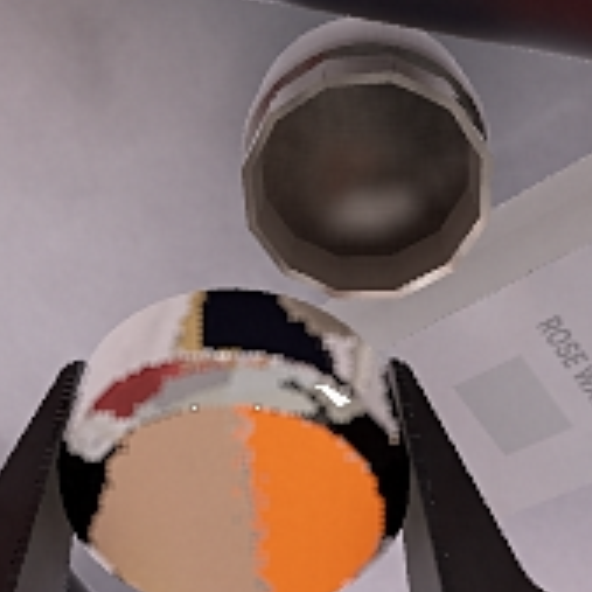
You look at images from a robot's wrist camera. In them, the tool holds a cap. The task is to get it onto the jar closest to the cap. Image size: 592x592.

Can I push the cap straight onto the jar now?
No. Swing the cap's tail end 7 deg to the left and 4 deg nearer to the camera, pivoting on its leading end. Move the cap 14.0 mm to the right and 21.8 mm nearer to the camera. Then push it straight on.
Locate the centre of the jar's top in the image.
[363, 193]
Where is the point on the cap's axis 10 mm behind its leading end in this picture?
[232, 483]
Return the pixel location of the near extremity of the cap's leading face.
[243, 288]
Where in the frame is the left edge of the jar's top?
[241, 181]
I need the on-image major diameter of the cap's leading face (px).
318
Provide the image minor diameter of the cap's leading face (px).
239
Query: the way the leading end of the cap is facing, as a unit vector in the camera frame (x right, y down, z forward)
[0.05, -0.47, 0.88]
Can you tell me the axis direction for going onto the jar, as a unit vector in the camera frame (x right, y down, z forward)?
[0.17, -0.40, 0.90]
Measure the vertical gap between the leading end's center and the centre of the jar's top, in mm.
26.9
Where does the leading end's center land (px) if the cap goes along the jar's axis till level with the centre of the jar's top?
[258, 310]
